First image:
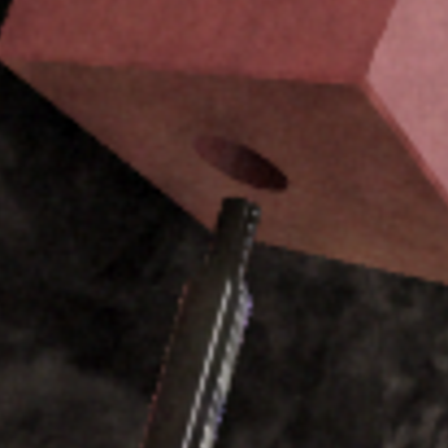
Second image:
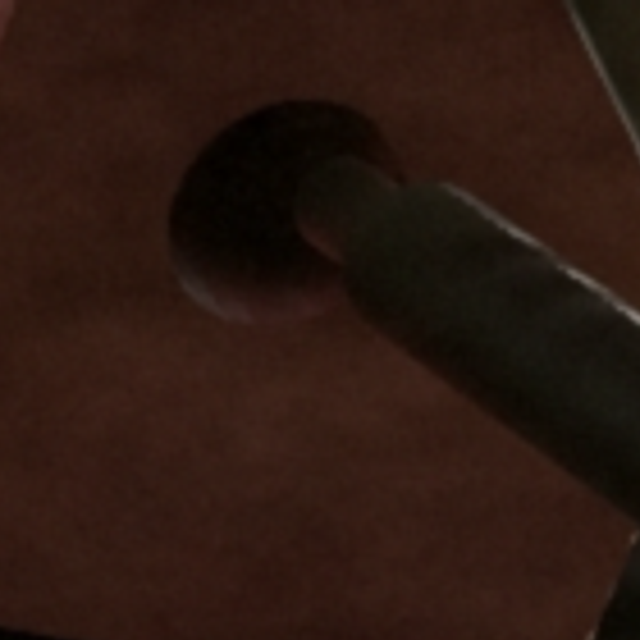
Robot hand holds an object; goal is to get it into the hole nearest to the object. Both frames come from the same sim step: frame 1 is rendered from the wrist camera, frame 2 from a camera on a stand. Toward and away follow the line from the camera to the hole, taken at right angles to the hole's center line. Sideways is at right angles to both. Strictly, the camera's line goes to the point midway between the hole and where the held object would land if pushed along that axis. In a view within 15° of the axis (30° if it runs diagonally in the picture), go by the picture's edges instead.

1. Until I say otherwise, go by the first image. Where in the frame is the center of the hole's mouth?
(240, 164)

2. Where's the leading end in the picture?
(241, 207)

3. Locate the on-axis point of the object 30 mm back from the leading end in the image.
(186, 409)

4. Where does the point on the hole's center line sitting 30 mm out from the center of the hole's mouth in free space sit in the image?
(161, 360)

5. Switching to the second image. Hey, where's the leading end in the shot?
(338, 202)

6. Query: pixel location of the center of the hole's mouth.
(287, 213)

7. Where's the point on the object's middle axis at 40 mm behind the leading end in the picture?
(595, 387)

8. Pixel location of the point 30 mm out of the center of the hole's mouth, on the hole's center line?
(457, 444)

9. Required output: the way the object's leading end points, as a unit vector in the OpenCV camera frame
[-0.38, -0.32, 0.87]

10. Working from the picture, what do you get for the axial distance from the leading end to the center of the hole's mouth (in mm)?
6 mm

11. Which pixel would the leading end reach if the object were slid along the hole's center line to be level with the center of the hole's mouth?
(305, 158)

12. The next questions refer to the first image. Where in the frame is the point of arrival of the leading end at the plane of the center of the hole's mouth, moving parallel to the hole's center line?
(258, 165)

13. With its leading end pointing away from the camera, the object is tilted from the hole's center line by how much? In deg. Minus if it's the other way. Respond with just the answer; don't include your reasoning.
10

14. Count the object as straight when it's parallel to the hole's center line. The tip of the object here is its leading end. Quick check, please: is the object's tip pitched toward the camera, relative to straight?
No

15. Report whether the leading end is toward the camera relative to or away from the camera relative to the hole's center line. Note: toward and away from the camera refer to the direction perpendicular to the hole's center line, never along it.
toward

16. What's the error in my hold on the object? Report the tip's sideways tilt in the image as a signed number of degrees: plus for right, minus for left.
-7°
